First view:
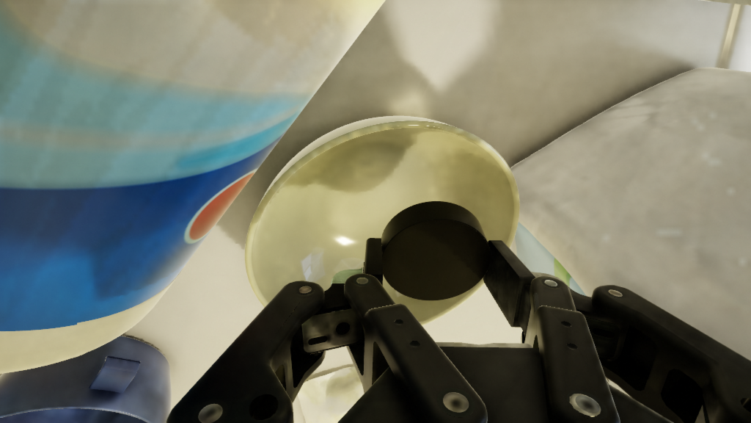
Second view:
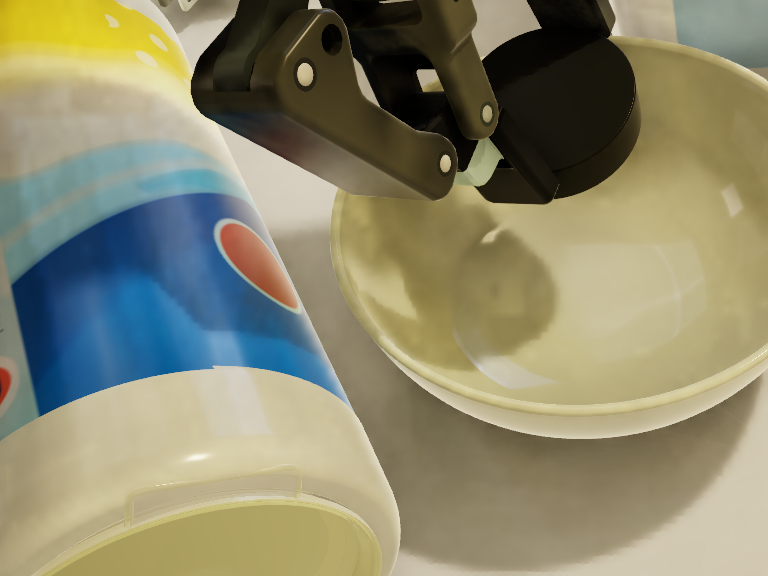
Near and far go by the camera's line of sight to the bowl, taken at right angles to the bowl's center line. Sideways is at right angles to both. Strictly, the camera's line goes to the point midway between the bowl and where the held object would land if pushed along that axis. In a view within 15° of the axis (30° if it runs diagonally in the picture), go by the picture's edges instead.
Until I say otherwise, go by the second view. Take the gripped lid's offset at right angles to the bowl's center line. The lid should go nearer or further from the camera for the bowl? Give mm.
Nearer, 20.4 mm.
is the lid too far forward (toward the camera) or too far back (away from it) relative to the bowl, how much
too far back, 20.4 mm
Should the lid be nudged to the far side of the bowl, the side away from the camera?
No
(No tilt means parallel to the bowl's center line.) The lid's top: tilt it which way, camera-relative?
Away from the camera.
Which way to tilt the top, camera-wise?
Away from the camera.
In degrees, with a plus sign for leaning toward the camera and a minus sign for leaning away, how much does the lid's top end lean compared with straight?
+12°
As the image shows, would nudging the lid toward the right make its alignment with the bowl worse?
No
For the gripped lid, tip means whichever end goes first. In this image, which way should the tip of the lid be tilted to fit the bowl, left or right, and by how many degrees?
Left, 7 degrees
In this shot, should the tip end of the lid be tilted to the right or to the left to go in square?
It should be tilted to the left.
